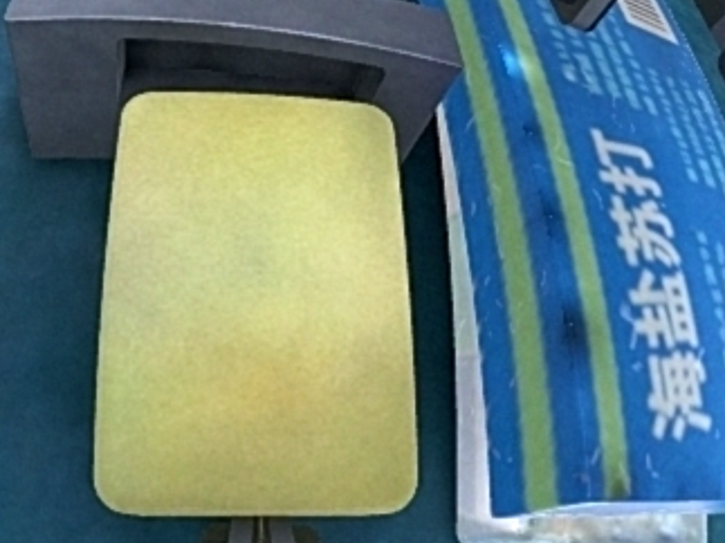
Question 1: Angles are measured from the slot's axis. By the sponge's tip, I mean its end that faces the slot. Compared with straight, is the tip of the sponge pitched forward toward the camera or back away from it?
The tip is pitched forward toward the camera.
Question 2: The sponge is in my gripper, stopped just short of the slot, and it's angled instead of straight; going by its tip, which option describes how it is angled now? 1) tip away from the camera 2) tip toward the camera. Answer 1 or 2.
2
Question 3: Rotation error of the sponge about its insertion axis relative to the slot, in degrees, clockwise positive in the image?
-5
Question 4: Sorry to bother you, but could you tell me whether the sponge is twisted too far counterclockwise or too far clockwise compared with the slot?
Counterclockwise
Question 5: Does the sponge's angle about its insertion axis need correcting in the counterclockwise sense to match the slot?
No.
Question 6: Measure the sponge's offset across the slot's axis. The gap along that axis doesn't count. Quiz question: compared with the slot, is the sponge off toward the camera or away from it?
Away from it
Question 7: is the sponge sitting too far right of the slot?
yes
